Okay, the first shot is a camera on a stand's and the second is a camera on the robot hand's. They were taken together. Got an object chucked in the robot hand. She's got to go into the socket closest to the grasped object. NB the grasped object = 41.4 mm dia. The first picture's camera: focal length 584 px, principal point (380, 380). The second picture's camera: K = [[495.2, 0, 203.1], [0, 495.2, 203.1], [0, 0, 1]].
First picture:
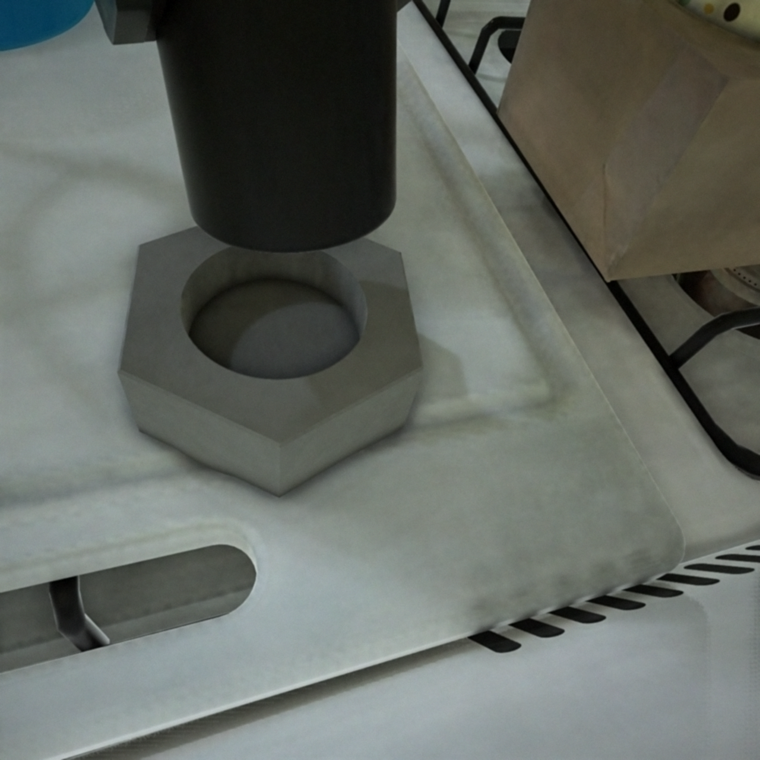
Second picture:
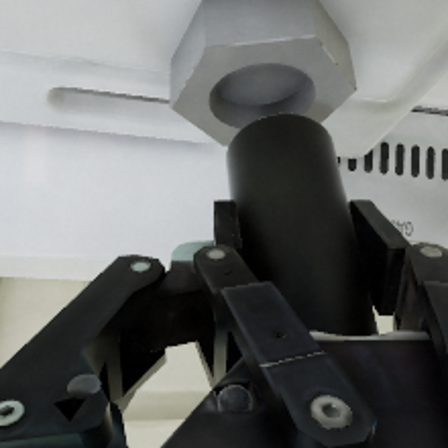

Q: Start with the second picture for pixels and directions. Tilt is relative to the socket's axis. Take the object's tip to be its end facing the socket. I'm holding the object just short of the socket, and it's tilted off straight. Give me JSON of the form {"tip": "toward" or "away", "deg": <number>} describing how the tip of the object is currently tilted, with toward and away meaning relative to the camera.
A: {"tip": "away", "deg": 16}

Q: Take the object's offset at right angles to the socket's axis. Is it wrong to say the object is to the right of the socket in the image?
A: No

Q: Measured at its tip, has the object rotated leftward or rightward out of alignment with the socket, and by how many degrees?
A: Leftward, 2°

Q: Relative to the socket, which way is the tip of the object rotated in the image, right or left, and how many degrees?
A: Left, 2 degrees
